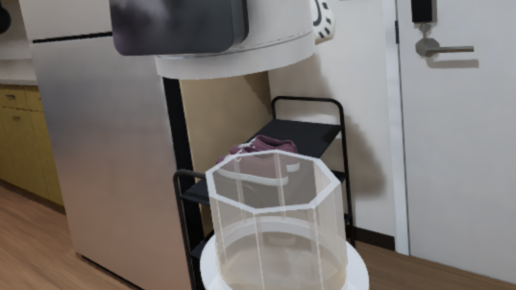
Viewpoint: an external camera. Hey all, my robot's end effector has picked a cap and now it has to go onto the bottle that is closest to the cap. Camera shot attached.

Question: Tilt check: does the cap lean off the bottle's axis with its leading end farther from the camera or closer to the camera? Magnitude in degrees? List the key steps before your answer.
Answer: If it were straight, the cap would be seen about 79° from end-on
It's seen about 79° from end-on
Its top leans 79 - 79 = 0°
So: 0°

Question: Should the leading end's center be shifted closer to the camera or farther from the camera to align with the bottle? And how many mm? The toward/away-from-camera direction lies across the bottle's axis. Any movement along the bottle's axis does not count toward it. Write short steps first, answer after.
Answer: Leading end at (232, 59), bottle at (267, 176)
Gap along the axis ≈ 23.9 mm
Pushed straight on, it lands at (246, 167)
Its miss has a component of 9.5 px farther from the camera
Scale that way ≈ 2.33 px/mm
Offset = 9.5 / 2.33 = 4.1 mm
So: 4.1 mm closer

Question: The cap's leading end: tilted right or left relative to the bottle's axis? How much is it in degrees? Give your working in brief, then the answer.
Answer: Leading end at (232, 59)
10 mm back along its center line: (224, 11)
If it were straight, that would be at (225, 11)
The difference has a component of 0.5 px left
At about 5.18 px/mm, that's 0.5 / 5.18 = 0.1 mm
Its top leans asin(0.1 / 10) = 1° that way, so its leading end points right
So: 1° right
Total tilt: 1°
